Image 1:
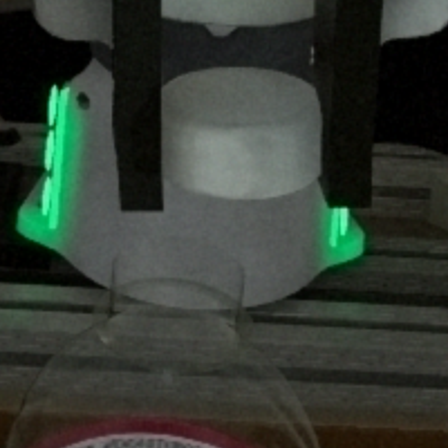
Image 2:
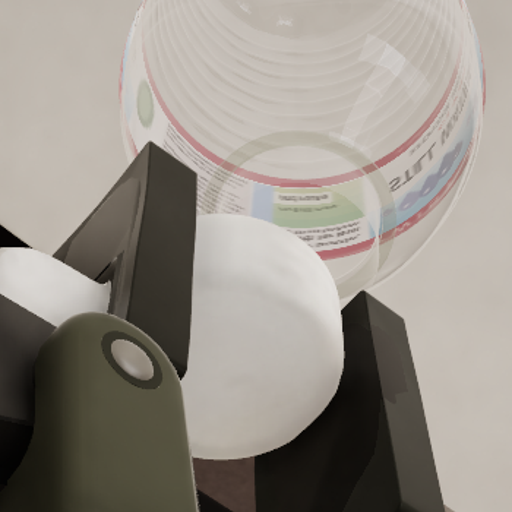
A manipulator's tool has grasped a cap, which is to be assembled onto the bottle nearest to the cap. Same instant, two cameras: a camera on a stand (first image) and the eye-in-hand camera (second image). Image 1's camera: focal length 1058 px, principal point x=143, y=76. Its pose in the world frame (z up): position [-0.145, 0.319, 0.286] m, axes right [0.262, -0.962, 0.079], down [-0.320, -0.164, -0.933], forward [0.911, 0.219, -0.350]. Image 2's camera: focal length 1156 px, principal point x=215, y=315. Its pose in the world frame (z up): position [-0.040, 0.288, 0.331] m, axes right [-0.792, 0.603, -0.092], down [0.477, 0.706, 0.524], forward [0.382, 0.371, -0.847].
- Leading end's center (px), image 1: x=237, y=160
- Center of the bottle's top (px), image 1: x=178, y=269
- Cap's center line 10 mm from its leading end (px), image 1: x=238, y=104
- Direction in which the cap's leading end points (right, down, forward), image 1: [0.02, 0.93, 0.37]
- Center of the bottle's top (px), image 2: x=295, y=258
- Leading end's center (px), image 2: x=220, y=315
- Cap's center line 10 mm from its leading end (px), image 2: x=220, y=365
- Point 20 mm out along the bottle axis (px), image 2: x=289, y=338
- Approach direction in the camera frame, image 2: [0.09, -0.52, 0.85]
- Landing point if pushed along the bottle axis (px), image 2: x=233, y=239
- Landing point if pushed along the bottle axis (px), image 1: x=225, y=262
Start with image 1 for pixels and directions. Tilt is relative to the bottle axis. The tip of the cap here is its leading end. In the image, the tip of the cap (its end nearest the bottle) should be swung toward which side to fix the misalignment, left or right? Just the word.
left
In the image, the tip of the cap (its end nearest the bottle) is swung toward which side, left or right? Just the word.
right
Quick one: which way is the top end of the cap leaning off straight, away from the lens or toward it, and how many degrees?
Toward the lens, 2°
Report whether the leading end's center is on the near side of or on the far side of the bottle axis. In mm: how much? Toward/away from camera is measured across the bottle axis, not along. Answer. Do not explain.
4.0 mm to the far side
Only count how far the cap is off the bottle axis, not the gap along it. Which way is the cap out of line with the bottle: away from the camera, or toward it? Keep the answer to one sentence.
It is out of line away from the camera.
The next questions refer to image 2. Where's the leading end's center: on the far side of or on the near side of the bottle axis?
Near side
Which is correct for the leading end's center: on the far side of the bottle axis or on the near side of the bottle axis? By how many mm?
1.7 mm to the near side
